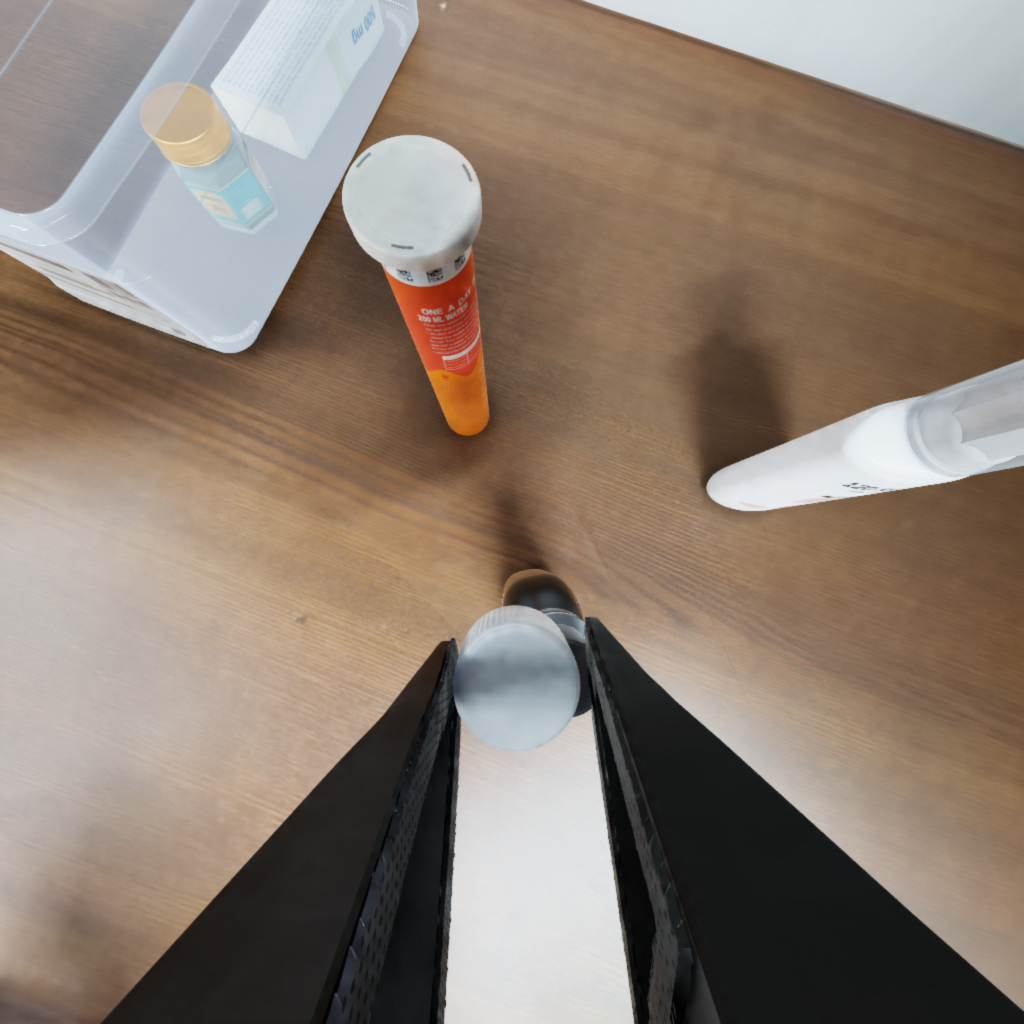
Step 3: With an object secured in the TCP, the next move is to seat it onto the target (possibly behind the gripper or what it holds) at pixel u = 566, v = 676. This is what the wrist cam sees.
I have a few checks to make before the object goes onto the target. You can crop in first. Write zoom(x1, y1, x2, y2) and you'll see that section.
zoom(310, 490, 640, 820)
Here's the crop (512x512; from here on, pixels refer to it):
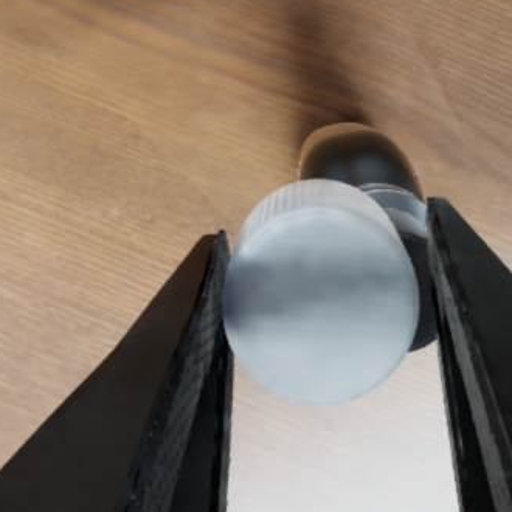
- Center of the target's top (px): (398, 289)
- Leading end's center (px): (317, 264)
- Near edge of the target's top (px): (377, 228)
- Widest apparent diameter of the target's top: 128 px
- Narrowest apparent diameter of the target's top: 119 px
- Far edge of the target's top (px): (419, 350)
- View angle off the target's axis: 21°
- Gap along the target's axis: 0.0032 m
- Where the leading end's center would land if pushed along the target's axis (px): (317, 258)
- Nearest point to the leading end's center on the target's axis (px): (401, 295)

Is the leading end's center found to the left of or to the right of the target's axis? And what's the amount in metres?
0.0123 m left

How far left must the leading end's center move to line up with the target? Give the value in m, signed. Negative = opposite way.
-0.0123

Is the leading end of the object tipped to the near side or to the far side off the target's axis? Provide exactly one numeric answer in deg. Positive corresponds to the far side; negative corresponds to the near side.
-4

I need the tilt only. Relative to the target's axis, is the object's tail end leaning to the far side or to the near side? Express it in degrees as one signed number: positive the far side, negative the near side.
4

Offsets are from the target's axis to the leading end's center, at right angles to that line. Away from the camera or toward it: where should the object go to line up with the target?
Away from it

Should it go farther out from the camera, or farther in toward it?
Farther out from the camera, 9.8 mm.
